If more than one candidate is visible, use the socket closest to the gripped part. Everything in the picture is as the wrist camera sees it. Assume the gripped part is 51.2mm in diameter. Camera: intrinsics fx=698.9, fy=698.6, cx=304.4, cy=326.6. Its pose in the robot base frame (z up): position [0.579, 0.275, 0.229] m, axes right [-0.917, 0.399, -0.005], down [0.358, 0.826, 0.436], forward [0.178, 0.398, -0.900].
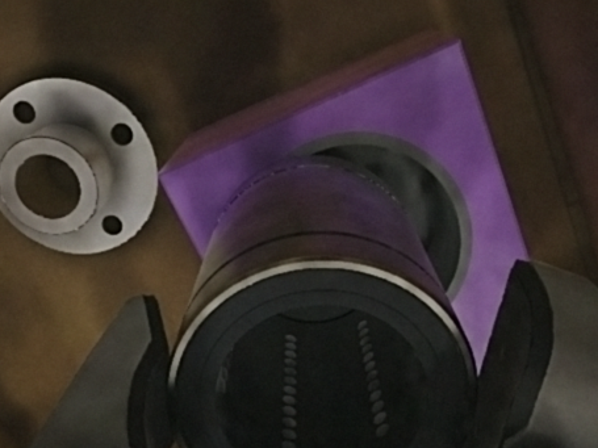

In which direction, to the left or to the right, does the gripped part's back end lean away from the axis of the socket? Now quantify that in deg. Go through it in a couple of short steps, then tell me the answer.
Leading end at (313, 256)
50 mm back along its center line: (318, 347)
If it were straight, that would be at (314, 347)
The difference has a component of 3.6 px to the right
At about 5.29 px/mm, that's 3.6 / 5.29 = 0.7 mm
Its back end leans asin(0.7 / 50) = 1° that way, so its leading end points to the left
Answer: Right, 1 degree
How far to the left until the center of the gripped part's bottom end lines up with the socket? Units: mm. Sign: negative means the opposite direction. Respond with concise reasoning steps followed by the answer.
Leading end at (313, 256), socket at (355, 250)
Gap along the axis ≈ 2.2 mm
Pushed straight in, it lands at (313, 253)
Its miss has a component of 42.0 px to the left
Scale that way ≈ 3.91 px/mm
Offset = 42.0 / 3.91 = 10.7 mm
Answer: -10.7
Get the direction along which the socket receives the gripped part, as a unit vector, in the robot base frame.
[0.00, 0.00, -1.00]
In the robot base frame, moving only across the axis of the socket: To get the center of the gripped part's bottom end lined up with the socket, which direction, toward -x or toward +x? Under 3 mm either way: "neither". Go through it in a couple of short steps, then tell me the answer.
Move to the right ≈ 10.7 mm, along [-0.95, 0.30, 0.00]
Move further from the camera ≈ 0.5 mm, along [0.30, 0.95, 0.00]
x: 10.7 × -0.95 + 0.5 × 0.3 = -10.0 mm
Answer: -x
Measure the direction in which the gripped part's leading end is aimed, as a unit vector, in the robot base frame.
[0.01, -0.01, -1.00]
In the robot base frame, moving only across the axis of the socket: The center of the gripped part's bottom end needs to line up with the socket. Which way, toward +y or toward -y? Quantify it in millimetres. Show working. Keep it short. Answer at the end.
Move to the right ≈ 10.7 mm, along [-0.95, 0.30, 0.00]
Move further from the camera ≈ 0.5 mm, along [0.30, 0.95, 0.00]
y: 10.7 × 0.3 + 0.5 × 0.95 = 3.7 mm
Answer: +y, 3.7 mm
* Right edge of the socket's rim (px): (460, 239)
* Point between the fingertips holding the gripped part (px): (325, 315)
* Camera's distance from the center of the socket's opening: 18.0 cm
